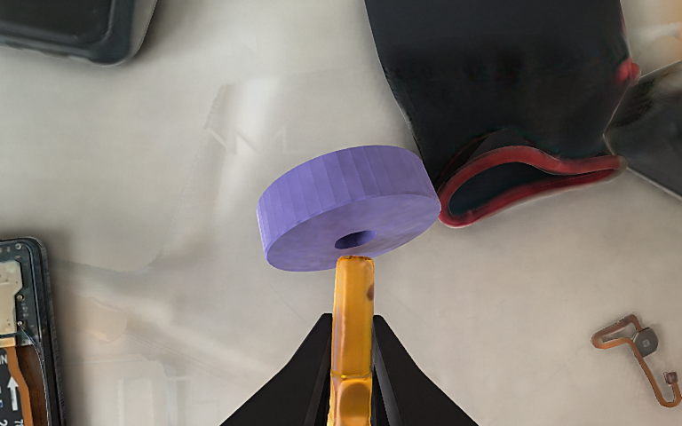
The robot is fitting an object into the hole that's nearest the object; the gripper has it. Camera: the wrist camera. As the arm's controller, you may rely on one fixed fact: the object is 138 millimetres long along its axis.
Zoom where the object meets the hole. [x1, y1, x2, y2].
[270, 180, 490, 400]
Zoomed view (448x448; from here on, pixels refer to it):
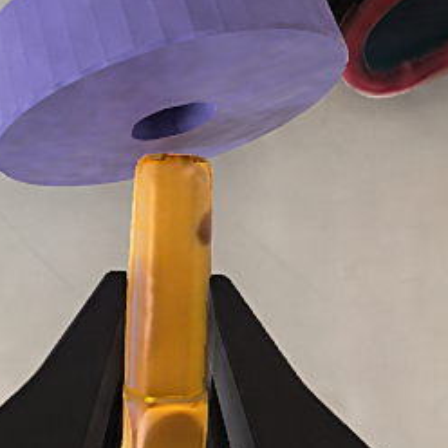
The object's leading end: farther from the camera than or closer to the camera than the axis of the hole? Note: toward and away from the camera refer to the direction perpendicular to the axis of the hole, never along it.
farther
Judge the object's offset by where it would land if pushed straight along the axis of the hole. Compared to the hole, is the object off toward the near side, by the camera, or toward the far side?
Toward the far side, 8 mm.
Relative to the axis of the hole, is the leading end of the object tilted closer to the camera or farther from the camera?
closer
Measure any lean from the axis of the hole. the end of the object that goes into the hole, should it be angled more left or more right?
left
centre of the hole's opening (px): [173, 122]
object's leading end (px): [174, 153]
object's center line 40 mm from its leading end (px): [164, 419]
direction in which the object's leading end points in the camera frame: [0.05, -0.99, 0.16]
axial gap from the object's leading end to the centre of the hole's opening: 2 mm
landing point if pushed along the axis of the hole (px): [170, 139]
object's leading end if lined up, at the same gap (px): [178, 136]
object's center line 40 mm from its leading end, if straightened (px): [256, 424]
